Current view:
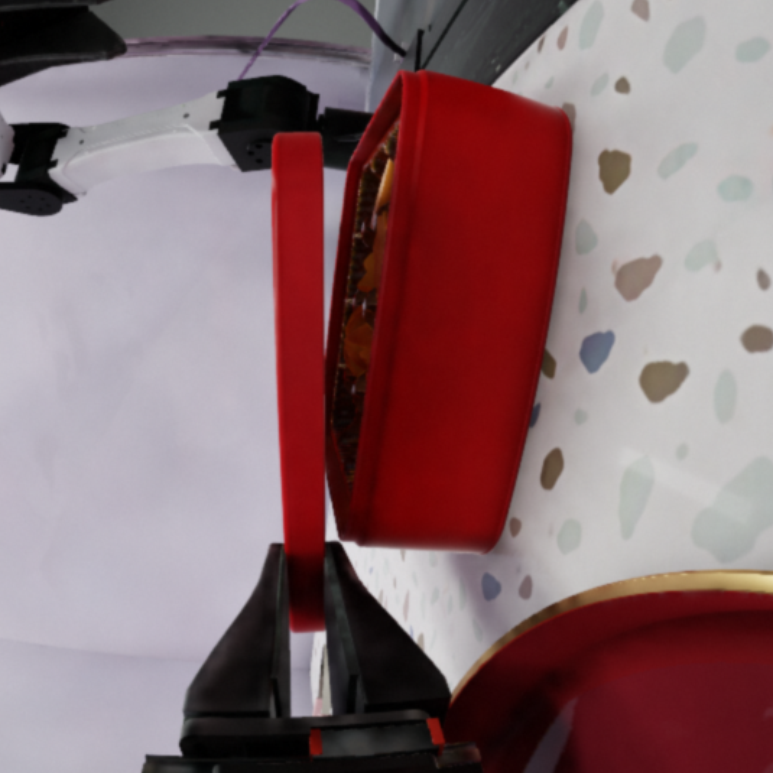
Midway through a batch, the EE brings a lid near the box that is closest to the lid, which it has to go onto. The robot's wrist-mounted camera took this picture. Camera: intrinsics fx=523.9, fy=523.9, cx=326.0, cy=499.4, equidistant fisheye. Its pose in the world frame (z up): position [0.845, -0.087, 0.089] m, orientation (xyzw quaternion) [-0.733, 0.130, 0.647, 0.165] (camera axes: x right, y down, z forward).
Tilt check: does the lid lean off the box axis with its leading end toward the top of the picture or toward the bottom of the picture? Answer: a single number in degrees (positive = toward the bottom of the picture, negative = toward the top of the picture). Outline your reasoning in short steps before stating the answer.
Leading end at (315, 362)
10 mm back along its center line: (293, 363)
If it were straight, that would be at (293, 360)
The difference has a component of 2.5 px toward the bottom of the picture
At about 2.13 px/mm, that's 2.5 / 2.13 = 1.2 mm
Its tail end leans asin(1.2 / 10) = 7° that way, so its leading end points toward the top of the picture
Answer: -7

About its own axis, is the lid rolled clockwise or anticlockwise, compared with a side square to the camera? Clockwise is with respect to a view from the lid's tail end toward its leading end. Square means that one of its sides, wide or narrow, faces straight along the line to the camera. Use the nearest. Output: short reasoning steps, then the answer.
Across its leading end, its midline runs from (313, 162) to (317, 532)
Square to the camera, that would run from (312, 173) to (319, 551)
So it's rolled about 14° clockwise
Answer: Clockwise

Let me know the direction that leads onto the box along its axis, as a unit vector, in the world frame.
[0.00, 0.00, -1.00]

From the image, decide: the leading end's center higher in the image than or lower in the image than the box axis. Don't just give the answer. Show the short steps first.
Leading end at (315, 362), box at (346, 301)
Gap along the axis ≈ 12.9 mm
Pushed straight on, it lands at (342, 365)
Its miss has a component of 64.5 px toward the bottom of the picture
Scale that way ≈ 2.07 px/mm
Offset = 64.5 / 2.07 = 31.2 mm
Answer: Lower

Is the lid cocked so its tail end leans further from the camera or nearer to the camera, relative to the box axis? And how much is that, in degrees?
Further, 1°

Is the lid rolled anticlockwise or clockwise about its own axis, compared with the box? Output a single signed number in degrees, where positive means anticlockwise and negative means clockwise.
-5

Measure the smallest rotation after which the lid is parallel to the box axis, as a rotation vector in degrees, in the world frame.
[-4, 6, 0]
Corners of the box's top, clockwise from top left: (408, 52), (342, 561), (316, 428), (347, 163)
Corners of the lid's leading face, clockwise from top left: (325, 116), (327, 658), (312, 460), (308, 182)
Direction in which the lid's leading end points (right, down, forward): [1.00, -0.03, 0.05]
